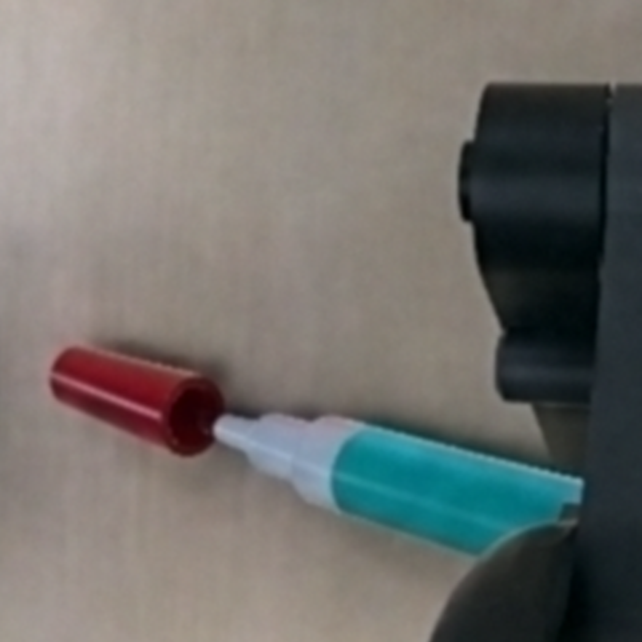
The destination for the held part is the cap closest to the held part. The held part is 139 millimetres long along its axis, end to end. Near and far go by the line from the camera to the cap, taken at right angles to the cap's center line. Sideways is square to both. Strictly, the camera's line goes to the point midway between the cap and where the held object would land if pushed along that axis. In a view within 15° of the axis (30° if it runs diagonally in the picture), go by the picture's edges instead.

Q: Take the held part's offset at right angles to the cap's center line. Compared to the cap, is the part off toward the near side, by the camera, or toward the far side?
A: Toward the far side, 2 mm.
